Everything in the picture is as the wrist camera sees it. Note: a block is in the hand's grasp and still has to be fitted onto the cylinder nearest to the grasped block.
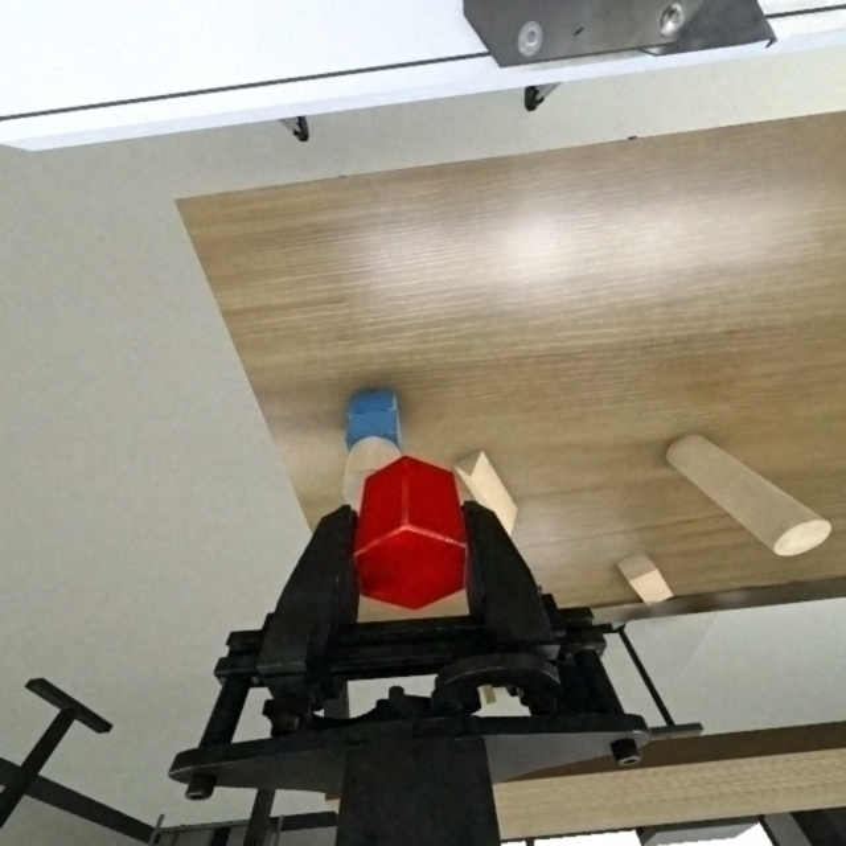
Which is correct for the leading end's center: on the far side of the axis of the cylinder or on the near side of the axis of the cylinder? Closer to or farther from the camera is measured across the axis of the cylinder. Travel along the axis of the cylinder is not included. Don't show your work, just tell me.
near side

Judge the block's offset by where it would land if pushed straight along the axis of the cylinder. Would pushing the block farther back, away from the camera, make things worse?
No

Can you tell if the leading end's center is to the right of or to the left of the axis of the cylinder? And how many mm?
right, 18.3 mm

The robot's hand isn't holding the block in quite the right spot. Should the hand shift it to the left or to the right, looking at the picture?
It should shift it to the left.

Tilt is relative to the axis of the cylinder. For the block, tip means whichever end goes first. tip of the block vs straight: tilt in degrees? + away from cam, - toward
+2°

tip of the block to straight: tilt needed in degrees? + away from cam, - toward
-2°

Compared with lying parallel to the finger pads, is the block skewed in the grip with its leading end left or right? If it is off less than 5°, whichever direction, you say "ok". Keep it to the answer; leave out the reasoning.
ok
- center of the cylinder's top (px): (371, 492)
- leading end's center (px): (410, 494)
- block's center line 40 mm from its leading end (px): (411, 572)
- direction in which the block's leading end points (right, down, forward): [-0.04, -0.46, 0.89]
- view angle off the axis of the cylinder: 42°
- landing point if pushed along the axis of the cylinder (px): (410, 474)
